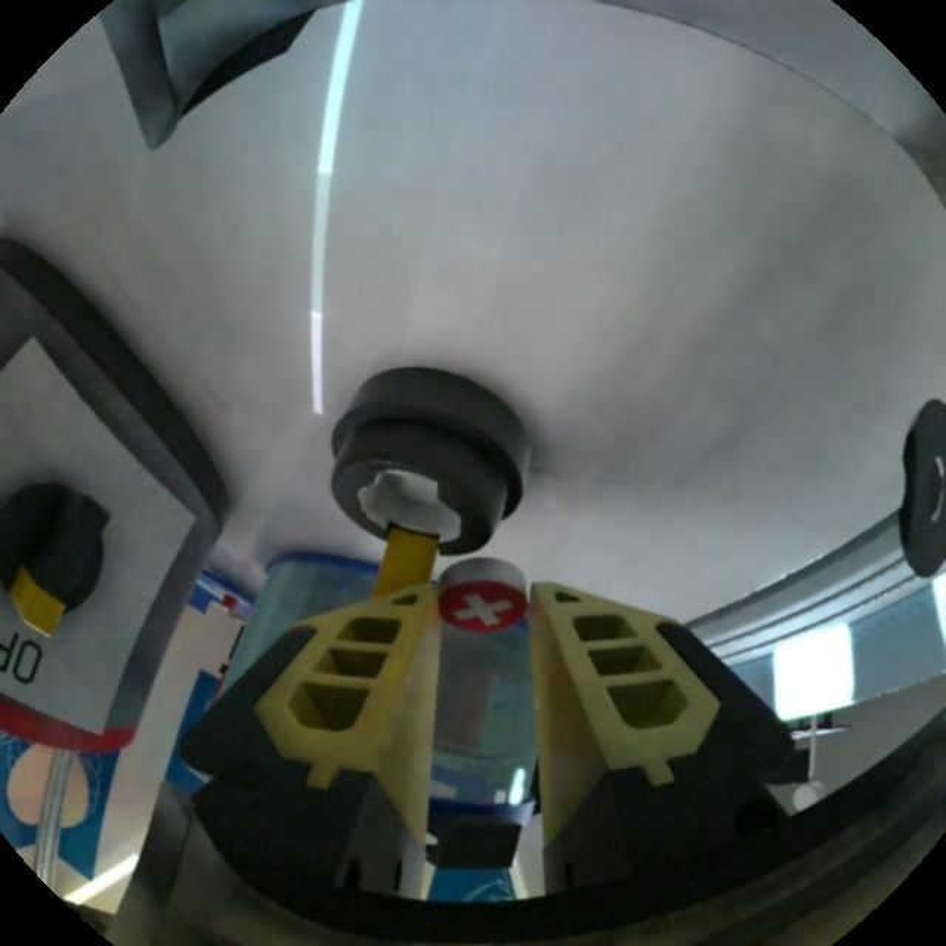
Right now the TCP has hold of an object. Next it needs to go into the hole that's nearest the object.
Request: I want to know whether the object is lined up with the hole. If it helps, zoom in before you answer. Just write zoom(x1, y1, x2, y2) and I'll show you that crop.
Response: zoom(270, 370, 670, 770)
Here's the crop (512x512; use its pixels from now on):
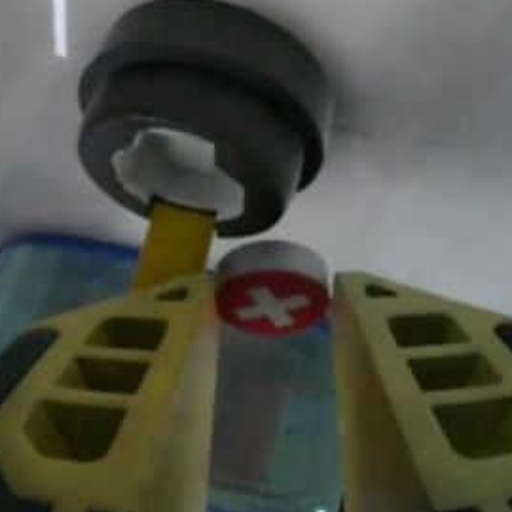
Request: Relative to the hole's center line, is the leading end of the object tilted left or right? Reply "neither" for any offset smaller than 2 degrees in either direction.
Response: left
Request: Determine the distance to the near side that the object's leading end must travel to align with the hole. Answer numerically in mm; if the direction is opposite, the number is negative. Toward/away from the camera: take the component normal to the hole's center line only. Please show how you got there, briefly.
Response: Leading end at (271, 273), hole at (175, 182)
Gap along the axis ≈ 8.1 mm
Pushed straight in, it lands at (280, 237)
Its miss has a component of 23.9 px to the far side
Scale that way ≈ 2.31 px/mm
Offset = 23.9 / 2.31 = 10.3 mm
Answer: 10.3
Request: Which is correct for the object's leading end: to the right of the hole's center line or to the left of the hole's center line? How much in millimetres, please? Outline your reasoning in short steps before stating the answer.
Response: Leading end at (271, 273), hole at (175, 182)
Gap along the axis ≈ 8.1 mm
Pushed straight in, it lands at (280, 237)
Its miss has a component of 115.8 px right
Scale that way ≈ 5.16 px/mm
Offset = 115.8 / 5.16 = 22.4 mm
Answer: 22.4 mm right
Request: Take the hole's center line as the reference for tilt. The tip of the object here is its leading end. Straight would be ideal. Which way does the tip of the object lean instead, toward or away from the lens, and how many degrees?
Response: Away from the lens, 17°
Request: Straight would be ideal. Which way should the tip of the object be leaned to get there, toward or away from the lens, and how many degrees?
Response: Toward the lens, 17°
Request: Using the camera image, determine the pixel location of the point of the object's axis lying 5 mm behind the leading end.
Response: (271, 294)
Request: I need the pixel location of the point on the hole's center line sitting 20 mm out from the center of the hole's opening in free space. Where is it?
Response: (141, 279)
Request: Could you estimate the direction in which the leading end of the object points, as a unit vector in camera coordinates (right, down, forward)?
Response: [0.00, -0.62, 0.78]
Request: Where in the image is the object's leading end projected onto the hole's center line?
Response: (162, 219)
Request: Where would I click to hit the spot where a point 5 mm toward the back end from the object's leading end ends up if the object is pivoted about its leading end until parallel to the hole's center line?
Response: (265, 297)
